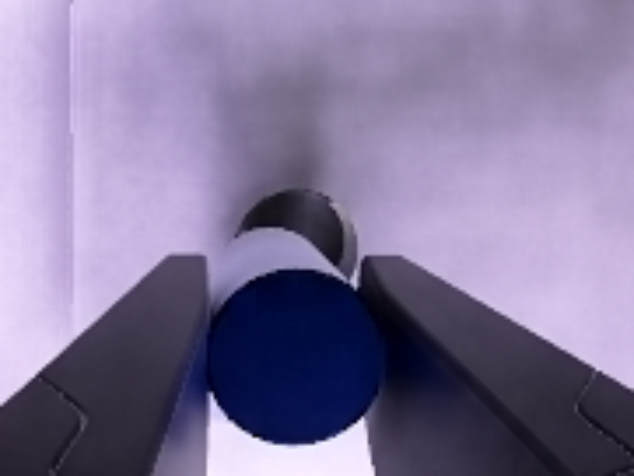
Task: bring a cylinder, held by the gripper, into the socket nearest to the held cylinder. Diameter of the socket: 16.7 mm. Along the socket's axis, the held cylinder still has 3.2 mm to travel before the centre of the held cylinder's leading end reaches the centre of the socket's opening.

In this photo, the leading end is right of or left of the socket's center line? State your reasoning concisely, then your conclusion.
Leading end at [269, 287], socket at [296, 251]
Gap along the axis ≈ 3.2 mm
Pushed straight in, it lands at [267, 283]
Its miss has a component of 28.5 px left
Scale that way ≈ 7.32 px/mm
Offset = 28.5 / 7.32 = 3.9 mm
So: Left
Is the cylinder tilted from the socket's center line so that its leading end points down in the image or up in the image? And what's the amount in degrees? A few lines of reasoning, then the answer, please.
Leading end at [269, 287]
30 mm back along its center line: [283, 323]
If it were straight, that would be at [286, 329]
The difference has a component of 5.7 px up in the image
At about 9.3 px/mm, that's 5.7 / 9.3 = 0.6 mm
Its tail end leans asin(0.6 / 30) = 1° that way, so its leading end points down in the image
So: 1 degree down
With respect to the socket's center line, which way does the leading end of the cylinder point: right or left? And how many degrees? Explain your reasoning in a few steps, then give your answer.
Leading end at [269, 287]
30 mm back along its center line: [283, 323]
If it were straight, that would be at [286, 329]
The difference has a component of 3.2 px left
At about 9.46 px/mm, that's 3.2 / 9.46 = 0.3 mm
Its tail end leans asin(0.3 / 30) = 1° that way, so its leading end points right
So: 1 degree right
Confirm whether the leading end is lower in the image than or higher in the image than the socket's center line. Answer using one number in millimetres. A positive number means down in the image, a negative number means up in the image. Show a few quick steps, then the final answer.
Leading end at [269, 287], socket at [296, 251]
Gap along the axis ≈ 3.2 mm
Pushed straight in, it lands at [267, 283]
Its miss has a component of 32.0 px down in the image
Scale that way ≈ 7.27 px/mm
Offset = 32.0 / 7.27 = 4.4 mm
So: +4.4
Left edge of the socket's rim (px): [234, 251]
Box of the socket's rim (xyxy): [234, 191, 357, 312]
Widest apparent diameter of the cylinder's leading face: 120 px
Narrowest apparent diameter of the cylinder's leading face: 118 px
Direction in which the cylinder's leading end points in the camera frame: [0.01, -0.02, 1.00]
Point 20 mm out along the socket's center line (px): [311, 271]
